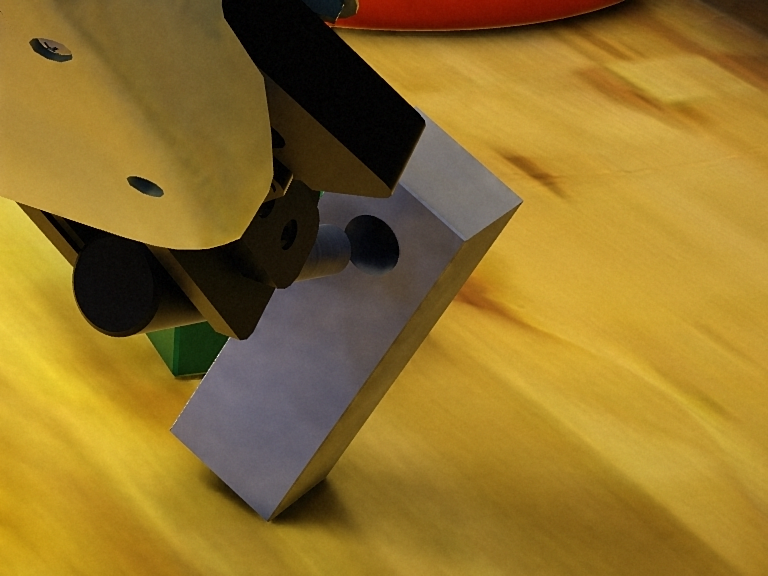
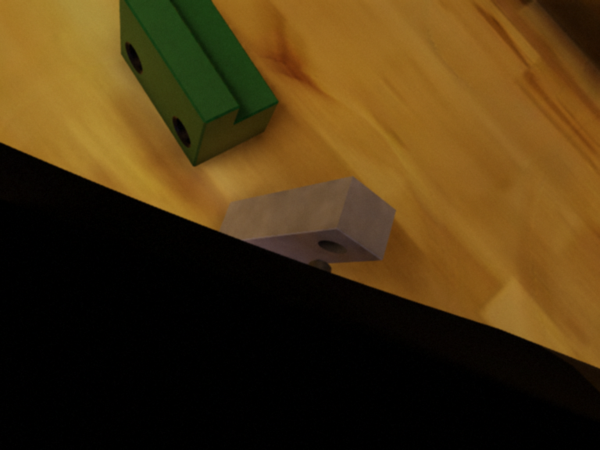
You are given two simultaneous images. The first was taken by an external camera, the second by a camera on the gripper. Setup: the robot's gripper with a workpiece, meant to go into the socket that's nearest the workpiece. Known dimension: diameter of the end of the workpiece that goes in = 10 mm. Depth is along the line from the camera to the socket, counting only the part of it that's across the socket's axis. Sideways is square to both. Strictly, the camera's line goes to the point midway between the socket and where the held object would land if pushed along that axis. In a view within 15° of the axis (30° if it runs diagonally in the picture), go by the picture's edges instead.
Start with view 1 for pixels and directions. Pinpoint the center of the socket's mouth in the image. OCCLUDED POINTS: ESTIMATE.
x=371, y=245

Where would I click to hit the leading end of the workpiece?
x=332, y=249

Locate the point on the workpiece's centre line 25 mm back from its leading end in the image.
x=267, y=259

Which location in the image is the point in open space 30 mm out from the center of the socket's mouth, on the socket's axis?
x=290, y=298

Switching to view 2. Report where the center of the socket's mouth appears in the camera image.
x=332, y=247

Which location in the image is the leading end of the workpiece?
x=320, y=264

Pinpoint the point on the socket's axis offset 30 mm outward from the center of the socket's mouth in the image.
x=312, y=313

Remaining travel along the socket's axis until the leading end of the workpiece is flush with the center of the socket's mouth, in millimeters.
10 mm

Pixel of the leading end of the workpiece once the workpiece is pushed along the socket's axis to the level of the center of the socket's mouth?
x=327, y=243

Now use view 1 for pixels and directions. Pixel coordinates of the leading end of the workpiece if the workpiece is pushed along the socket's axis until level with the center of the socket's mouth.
x=358, y=232

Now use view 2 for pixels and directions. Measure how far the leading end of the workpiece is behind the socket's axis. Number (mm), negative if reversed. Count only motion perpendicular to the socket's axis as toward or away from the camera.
-3

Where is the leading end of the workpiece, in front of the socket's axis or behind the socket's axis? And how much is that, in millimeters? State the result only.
in front, 3 mm

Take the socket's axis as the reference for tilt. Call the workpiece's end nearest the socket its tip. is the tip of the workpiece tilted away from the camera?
yes

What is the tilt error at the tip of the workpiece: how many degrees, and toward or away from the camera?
15° away from the camera

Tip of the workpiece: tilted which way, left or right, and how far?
3° to the left

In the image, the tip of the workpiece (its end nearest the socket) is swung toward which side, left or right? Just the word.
left

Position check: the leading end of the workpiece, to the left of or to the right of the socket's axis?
left

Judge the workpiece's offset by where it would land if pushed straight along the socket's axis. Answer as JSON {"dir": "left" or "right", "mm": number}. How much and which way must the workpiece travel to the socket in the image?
{"dir": "right", "mm": 3}
